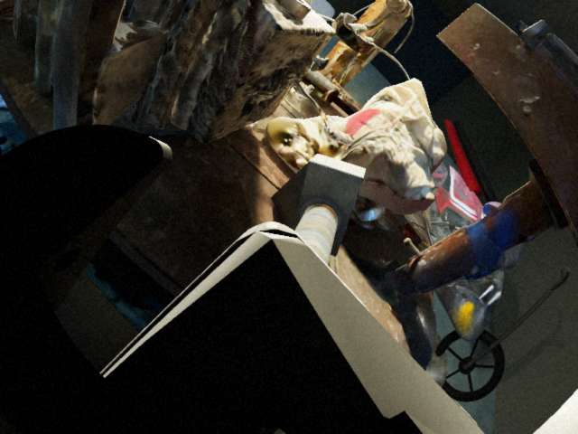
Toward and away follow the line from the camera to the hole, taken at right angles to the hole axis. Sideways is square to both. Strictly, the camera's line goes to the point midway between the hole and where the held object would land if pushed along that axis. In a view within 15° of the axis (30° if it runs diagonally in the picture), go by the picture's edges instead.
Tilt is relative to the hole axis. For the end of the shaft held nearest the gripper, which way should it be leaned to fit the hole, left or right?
left
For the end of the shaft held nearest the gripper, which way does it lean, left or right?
right
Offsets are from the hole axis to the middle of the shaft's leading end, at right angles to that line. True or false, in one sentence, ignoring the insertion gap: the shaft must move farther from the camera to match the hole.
True, it must move farther from the camera.
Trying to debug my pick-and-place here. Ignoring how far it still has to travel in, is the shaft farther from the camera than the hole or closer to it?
Closer
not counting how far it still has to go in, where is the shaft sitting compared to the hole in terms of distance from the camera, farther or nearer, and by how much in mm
nearer, 2.0 mm
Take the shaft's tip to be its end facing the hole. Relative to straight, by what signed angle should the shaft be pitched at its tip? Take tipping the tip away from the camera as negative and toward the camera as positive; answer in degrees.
+6°
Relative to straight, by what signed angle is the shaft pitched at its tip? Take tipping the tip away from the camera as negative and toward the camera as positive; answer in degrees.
-6°
